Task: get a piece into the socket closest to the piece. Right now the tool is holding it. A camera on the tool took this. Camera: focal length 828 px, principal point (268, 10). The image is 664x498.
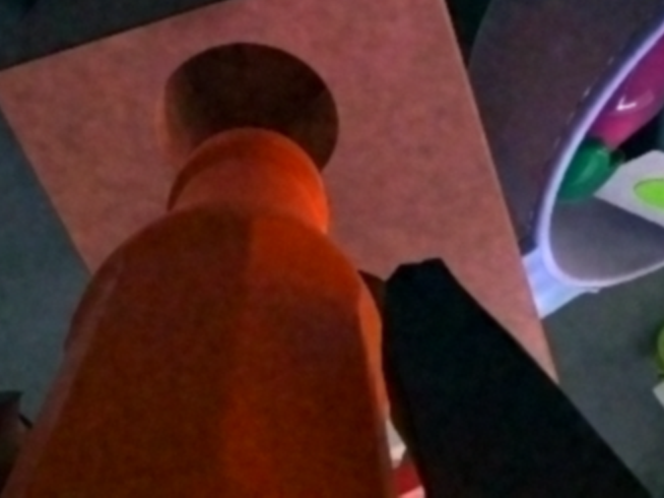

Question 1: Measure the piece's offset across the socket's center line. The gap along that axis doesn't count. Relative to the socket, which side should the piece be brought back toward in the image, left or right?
Left
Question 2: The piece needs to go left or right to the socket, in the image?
Left
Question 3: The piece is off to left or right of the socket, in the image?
Right
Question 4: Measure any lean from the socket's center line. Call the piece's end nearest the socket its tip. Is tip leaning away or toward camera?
away
